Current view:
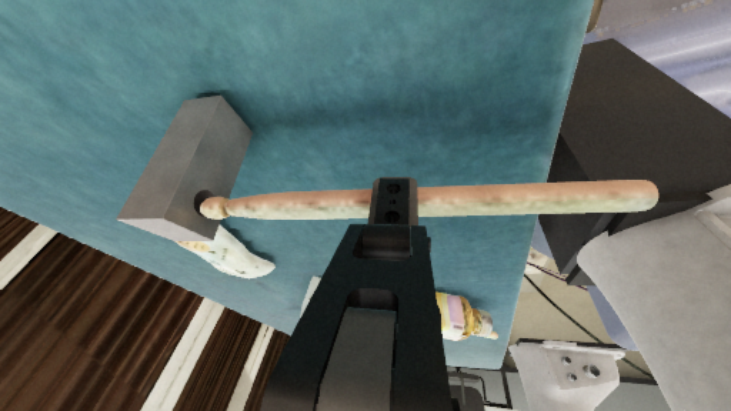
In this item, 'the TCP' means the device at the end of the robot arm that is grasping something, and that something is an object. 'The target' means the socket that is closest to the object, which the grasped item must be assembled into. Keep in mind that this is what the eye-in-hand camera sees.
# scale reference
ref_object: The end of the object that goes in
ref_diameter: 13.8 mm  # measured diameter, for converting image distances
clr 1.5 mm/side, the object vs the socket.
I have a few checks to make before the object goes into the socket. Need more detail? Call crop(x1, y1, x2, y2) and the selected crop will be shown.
crop(120, 120, 270, 270)
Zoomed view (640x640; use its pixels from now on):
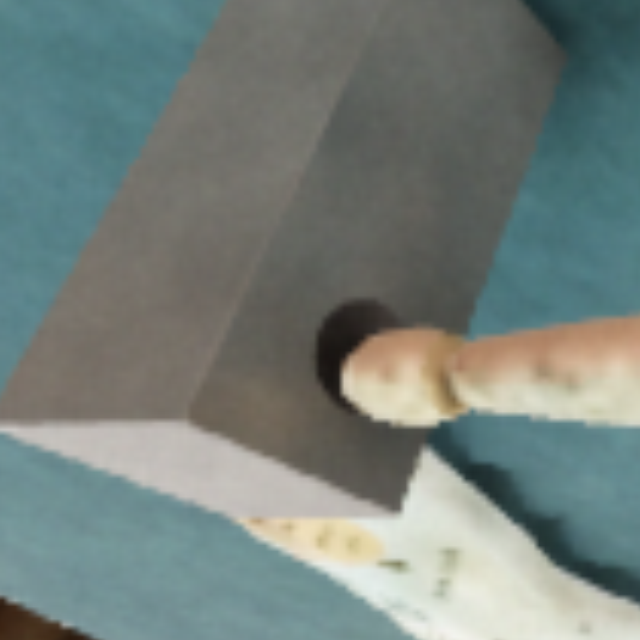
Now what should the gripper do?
Tilt the object's rear end 4.7 degrees closer to the camera, pivoting on its leading end. Shift the object 3.0 mm up in the image and 4.9 mm farther from the camera. Then push it straight in.
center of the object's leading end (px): (349, 378)
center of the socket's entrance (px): (365, 356)
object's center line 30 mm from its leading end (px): (544, 372)
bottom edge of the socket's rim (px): (368, 414)
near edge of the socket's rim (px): (314, 357)
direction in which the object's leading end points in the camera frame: [-0.99, 0.03, 0.14]
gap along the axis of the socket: 2.1 mm
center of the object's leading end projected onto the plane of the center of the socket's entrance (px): (337, 378)
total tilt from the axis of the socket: 4.7 degrees
